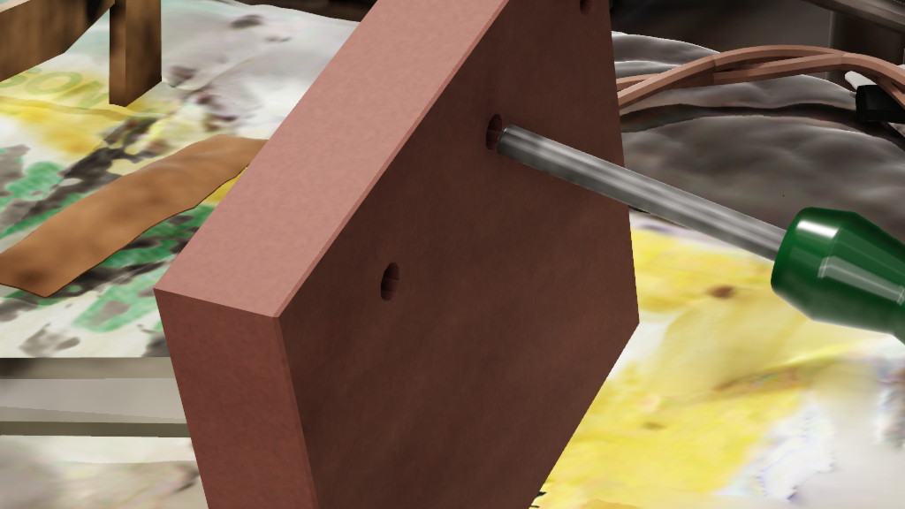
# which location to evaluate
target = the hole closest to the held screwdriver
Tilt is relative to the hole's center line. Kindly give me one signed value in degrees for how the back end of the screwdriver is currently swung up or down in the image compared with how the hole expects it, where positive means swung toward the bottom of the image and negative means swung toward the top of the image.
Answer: +9°
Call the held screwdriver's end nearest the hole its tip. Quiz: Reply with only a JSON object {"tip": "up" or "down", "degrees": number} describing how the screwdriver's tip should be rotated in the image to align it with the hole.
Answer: {"tip": "down", "degrees": 9}
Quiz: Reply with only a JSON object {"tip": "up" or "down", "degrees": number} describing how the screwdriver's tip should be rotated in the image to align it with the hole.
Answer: {"tip": "down", "degrees": 9}
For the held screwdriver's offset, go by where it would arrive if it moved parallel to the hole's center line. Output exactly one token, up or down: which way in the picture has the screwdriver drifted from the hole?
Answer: down
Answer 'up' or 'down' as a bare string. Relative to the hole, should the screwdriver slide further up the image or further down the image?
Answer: up
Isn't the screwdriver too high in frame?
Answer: No
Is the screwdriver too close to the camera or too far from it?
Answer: Too far
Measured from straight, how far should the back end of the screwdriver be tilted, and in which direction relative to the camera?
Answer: 7°, toward the camera
